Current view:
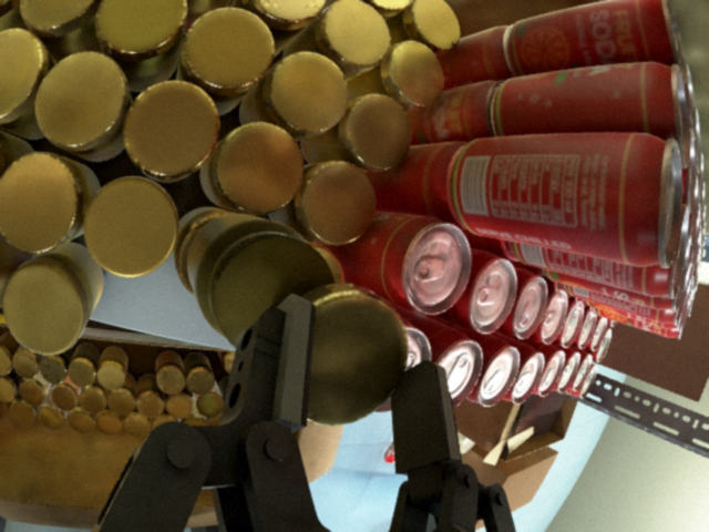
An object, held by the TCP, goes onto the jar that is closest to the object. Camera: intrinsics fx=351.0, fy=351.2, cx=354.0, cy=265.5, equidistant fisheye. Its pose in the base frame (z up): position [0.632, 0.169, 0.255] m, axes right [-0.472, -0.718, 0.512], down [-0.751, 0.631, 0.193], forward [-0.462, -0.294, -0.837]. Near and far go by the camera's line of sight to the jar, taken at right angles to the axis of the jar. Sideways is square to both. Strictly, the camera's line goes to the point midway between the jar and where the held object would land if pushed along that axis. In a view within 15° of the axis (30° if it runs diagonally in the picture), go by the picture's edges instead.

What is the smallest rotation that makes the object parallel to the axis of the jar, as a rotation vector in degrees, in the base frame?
[2, -6, 0]
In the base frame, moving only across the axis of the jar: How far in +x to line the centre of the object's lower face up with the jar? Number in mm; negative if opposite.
26.8
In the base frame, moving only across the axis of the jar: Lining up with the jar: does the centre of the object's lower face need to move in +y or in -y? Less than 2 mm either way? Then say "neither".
+y
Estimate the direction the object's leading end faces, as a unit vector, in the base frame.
[-0.11, -0.04, -0.99]
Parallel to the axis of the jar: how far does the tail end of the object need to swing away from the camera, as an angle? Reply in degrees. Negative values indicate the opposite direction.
6.4
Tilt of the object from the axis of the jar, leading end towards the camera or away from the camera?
Away
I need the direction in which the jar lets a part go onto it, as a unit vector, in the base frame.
[0.00, 0.00, -1.00]
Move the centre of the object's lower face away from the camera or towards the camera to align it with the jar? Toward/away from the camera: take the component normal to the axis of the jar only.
Towards
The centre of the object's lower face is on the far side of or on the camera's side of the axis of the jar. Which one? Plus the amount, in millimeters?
Far side, 27.0 mm
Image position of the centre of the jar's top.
[278, 301]
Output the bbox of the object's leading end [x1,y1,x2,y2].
[265, 283, 396, 414]
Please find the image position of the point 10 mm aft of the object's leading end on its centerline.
[347, 363]
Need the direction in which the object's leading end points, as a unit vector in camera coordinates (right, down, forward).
[-0.43, -0.13, 0.89]
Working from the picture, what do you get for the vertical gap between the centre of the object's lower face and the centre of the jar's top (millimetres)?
7.0 mm
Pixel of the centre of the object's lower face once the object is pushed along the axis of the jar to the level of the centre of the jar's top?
[327, 345]
